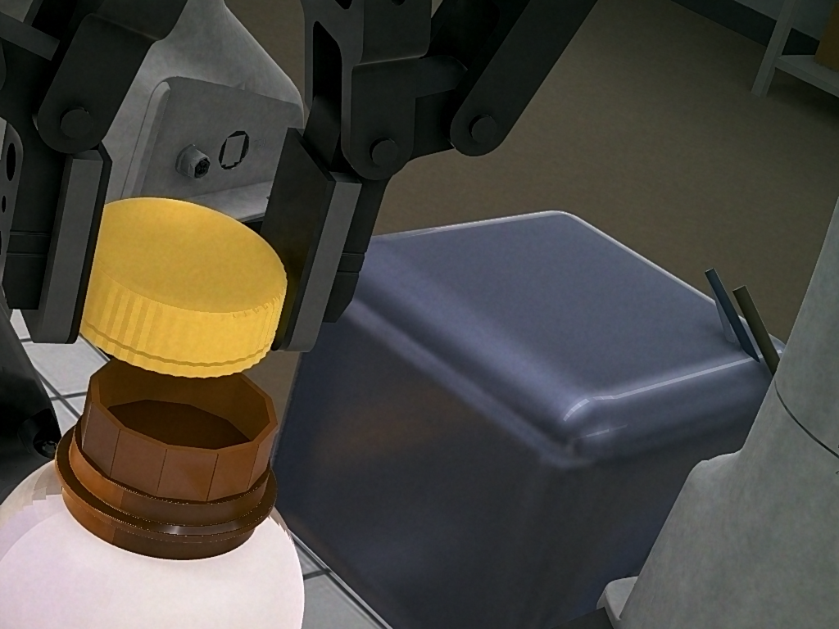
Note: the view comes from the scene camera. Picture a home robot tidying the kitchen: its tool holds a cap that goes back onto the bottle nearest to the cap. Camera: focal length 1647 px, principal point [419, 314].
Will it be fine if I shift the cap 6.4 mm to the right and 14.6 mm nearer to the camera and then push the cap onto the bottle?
No. Swing the cap's tail end 3 deg to the left and 5 deg further from the camera, pivoting on its bottom. Then make that move, and slide it straight on.
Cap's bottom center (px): [167, 312]
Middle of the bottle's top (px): [184, 400]
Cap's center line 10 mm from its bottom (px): [180, 267]
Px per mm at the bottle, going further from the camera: 2.8
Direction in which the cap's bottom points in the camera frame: [-0.31, 0.81, 0.50]
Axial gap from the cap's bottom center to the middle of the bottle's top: 8.8 mm
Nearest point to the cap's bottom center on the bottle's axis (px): [194, 357]
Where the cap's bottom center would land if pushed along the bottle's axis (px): [158, 354]
